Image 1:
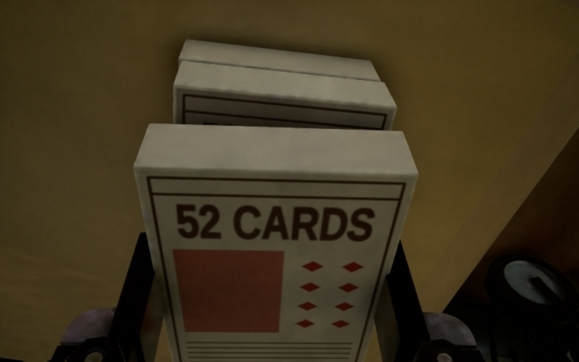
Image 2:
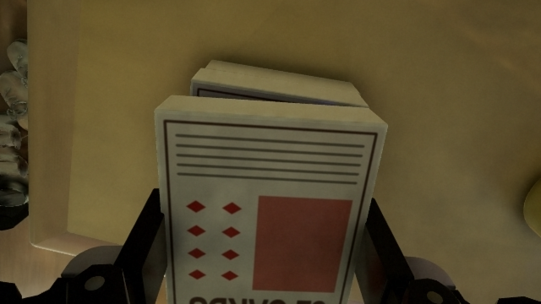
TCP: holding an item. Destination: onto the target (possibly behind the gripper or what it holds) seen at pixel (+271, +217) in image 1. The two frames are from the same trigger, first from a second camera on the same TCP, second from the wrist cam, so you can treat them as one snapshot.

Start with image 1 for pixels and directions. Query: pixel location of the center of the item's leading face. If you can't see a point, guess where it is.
(272, 245)
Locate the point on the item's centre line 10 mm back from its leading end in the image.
(272, 270)
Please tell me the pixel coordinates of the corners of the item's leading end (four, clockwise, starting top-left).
(148, 122), (403, 129), (354, 327), (181, 326)
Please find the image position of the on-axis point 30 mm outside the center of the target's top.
(273, 283)
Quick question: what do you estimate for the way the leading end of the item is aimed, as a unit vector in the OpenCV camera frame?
[-0.03, -0.64, 0.77]
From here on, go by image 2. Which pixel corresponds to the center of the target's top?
(263, 196)
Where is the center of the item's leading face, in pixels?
(262, 216)
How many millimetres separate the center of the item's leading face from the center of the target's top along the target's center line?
14 mm
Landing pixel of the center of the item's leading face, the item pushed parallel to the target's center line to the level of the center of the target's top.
(263, 195)
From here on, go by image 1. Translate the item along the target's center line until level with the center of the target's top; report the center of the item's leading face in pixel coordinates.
(271, 217)
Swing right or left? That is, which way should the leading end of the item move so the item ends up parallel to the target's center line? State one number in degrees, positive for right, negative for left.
-2
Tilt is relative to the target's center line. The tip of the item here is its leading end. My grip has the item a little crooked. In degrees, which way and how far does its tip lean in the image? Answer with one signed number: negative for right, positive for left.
-2°
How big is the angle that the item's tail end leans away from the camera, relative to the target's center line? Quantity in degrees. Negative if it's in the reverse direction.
5
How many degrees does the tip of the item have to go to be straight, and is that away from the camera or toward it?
5°, away from the camera
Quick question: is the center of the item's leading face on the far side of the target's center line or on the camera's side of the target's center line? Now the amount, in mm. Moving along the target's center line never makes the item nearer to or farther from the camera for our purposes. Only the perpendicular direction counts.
0 mm
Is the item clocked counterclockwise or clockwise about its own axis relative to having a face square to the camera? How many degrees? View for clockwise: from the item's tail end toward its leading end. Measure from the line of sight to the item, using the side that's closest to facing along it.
2° clockwise
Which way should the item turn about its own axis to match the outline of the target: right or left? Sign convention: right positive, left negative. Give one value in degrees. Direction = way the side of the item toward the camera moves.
5
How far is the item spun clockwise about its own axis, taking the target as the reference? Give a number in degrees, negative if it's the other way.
-5
